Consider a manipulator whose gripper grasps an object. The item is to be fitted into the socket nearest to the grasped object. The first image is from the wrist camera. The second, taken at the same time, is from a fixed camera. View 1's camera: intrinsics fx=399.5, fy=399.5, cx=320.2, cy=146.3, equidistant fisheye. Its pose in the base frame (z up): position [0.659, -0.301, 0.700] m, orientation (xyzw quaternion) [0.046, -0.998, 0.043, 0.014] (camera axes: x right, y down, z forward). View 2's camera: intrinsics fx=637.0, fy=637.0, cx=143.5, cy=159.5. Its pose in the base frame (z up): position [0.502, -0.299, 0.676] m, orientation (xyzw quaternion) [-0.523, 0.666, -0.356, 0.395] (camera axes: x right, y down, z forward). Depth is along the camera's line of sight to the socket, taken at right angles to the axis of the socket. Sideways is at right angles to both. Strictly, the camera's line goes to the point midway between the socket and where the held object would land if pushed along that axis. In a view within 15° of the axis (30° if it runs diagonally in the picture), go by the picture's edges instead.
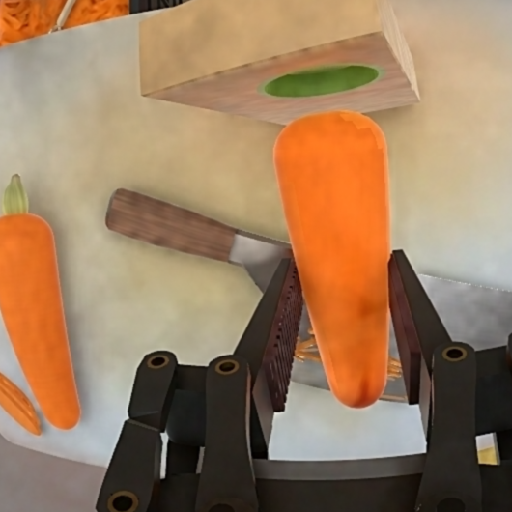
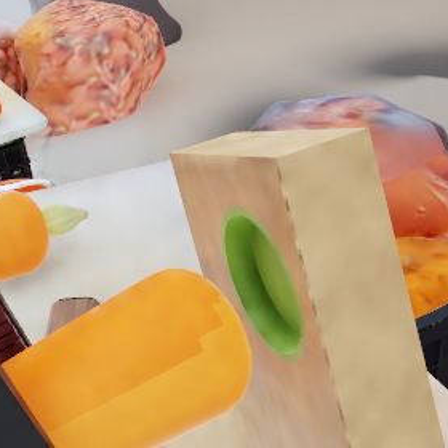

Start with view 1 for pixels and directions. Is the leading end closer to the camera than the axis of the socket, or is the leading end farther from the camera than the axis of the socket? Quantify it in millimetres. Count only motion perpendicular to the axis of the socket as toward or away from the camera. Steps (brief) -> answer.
View 1: leading end at (325, 112), socket at (321, 82)
View 2: leading end at (233, 317), socket at (259, 283)
Let g be the gap along the axis, d the offset away from view 1's camera, and s the offset to the right in view 1
s ≈ -0.2 mm
In view 1 it looks 11.9 mm out along the axis: 0.97 g + 0.23 d = 11.9
In view 2 it looks 6.8 mm across the axis (down is positive): 0.8 d + 0.61 s = 6.8
Solving: g = 10.2 mm, d = 8.7 mm
So: Farther, 8.7 mm

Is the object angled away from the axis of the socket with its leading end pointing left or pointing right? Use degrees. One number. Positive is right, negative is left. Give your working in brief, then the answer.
Leading end at (325, 112)
50 mm back along its center line: (340, 232)
If it were straight, that would be at (342, 236)
The difference has a component of 2.1 px left
At about 2.46 px/mm, that's 2.1 / 2.46 = 0.9 mm
Its tail end leans asin(0.9 / 50) = 1° that way, so its leading end points right
So: 1

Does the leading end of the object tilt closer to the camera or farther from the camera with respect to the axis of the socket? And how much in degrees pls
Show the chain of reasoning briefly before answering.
If it were straight, the object would be seen about 81° from end-on
It's seen about 89° from end-on
Its tail end leans 89 - 81 = 8° farther from the camera, so its leading end points closer to the camera
So: Closer, 8 degrees
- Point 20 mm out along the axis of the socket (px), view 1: (328, 134)
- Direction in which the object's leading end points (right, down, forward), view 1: [-0.13, -0.99, -0.07]
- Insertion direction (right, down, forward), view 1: [-0.14, -0.99, 0.08]
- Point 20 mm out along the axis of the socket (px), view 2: (201, 306)
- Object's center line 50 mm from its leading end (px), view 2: (86, 395)
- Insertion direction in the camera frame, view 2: [0.92, -0.29, 0.27]
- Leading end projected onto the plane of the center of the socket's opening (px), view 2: (261, 306)
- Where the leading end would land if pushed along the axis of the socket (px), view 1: (321, 88)

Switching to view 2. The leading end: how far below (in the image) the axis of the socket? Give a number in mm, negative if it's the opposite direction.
6.7
